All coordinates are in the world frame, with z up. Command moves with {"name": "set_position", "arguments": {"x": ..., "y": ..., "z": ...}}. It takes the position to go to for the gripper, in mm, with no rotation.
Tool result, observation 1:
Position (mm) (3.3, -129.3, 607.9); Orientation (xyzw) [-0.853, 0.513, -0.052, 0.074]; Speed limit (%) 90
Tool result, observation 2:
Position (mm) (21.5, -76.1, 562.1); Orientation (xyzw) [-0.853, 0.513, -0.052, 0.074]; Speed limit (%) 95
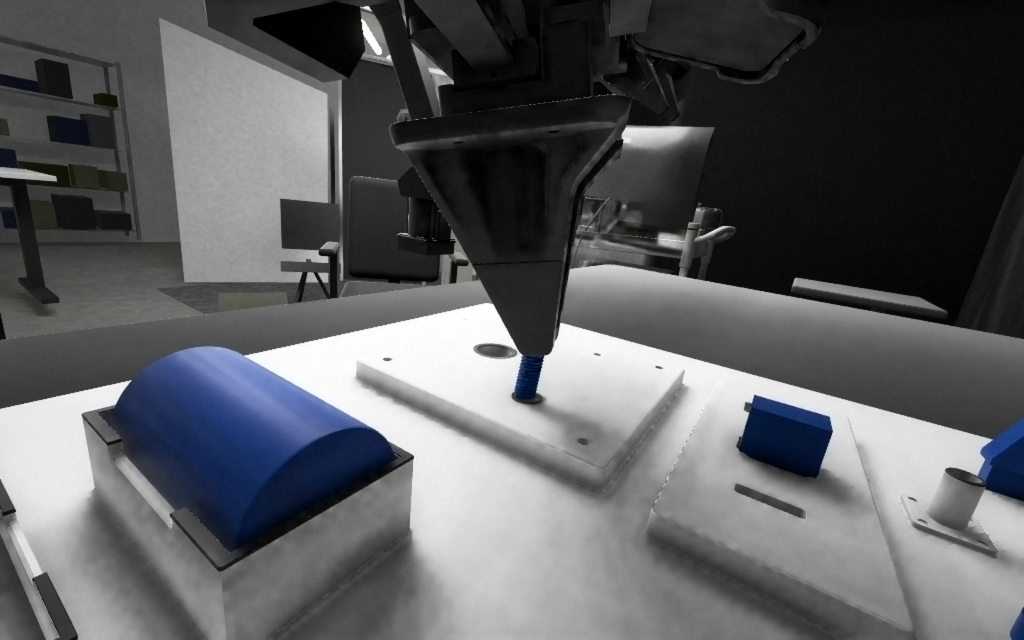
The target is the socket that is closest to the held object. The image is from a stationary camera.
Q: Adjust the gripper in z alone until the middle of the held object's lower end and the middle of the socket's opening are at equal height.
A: {"name": "set_position", "arguments": {"x": 21.5, "y": -76.1, "z": 561.2}}
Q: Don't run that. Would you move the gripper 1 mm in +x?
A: {"name": "set_position", "arguments": {"x": 22.5, "y": -76.1, "z": 562.1}}
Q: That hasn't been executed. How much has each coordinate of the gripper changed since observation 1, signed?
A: (18.2, 53.2, -45.8)
